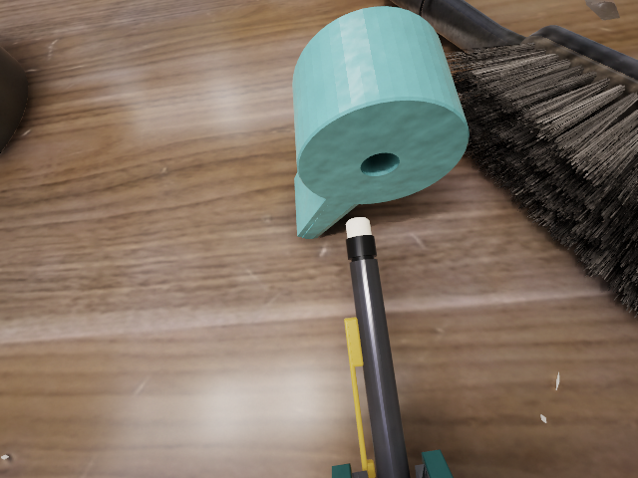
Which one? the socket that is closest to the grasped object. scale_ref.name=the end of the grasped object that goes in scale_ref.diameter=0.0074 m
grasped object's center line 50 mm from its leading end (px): (387, 433)
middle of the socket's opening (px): (379, 165)
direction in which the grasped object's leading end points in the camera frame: [-0.11, -0.97, 0.21]
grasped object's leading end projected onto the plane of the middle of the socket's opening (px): (350, 168)
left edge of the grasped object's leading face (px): (345, 221)
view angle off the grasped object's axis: 75°
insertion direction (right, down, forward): [-0.07, -0.93, 0.37]

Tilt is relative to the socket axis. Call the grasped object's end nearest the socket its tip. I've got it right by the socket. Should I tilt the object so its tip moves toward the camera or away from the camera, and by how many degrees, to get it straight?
Tip away from the camera, 9°

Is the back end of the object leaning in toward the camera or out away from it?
away
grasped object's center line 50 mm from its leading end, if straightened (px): (387, 447)
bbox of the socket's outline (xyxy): [360, 152, 399, 176]
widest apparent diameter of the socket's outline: 40 px
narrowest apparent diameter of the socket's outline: 22 px
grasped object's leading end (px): (357, 219)
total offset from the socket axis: 8 mm
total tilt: 9°
